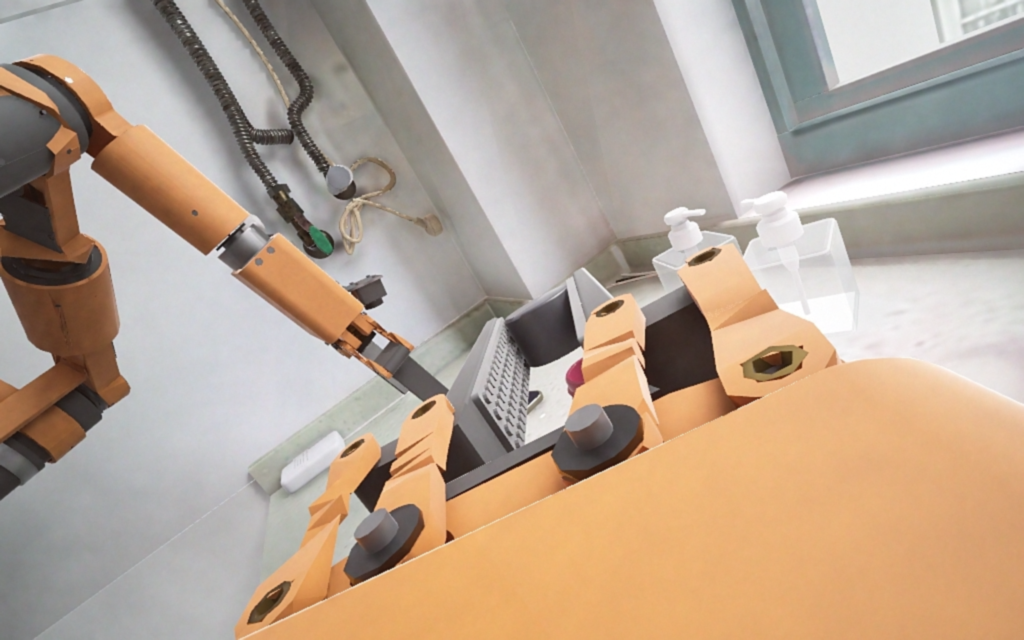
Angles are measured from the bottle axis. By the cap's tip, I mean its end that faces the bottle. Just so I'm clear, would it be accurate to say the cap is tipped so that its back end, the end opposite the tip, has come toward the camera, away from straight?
No
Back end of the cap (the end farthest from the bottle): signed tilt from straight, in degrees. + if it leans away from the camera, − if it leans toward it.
11°
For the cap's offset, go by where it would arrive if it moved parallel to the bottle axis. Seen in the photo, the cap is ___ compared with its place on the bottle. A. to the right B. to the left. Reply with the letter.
B
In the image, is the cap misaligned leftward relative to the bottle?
Yes
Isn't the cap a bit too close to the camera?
Yes
